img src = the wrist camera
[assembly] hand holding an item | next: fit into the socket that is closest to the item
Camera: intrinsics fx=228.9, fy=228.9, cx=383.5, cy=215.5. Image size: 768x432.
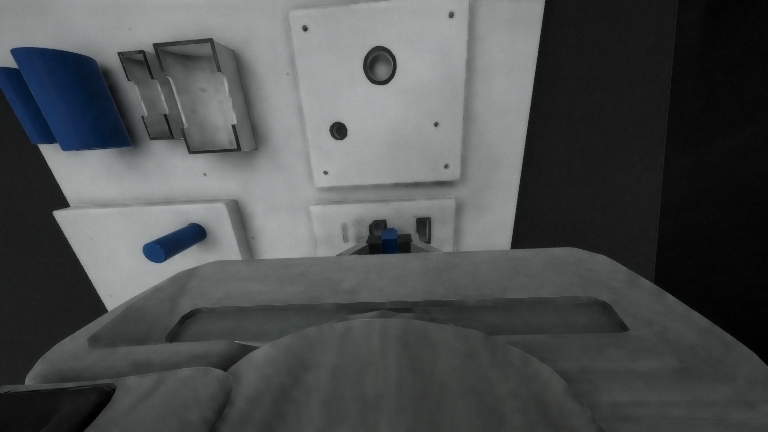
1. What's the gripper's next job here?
Shift the item 9.9 mm left and 1.3 mm to the near side. Then slide it straight in.

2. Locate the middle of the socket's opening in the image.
[378, 233]

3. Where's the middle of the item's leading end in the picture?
[390, 237]

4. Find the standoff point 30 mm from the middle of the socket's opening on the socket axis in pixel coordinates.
[375, 250]

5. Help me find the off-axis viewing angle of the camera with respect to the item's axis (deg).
23°

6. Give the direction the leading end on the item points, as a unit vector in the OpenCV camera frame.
[0.03, -0.31, 0.95]

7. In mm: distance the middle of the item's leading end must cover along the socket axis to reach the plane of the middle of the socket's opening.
3.5 mm

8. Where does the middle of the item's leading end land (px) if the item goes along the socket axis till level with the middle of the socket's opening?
[390, 235]

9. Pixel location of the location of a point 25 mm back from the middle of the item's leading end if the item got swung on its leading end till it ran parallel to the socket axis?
[389, 252]
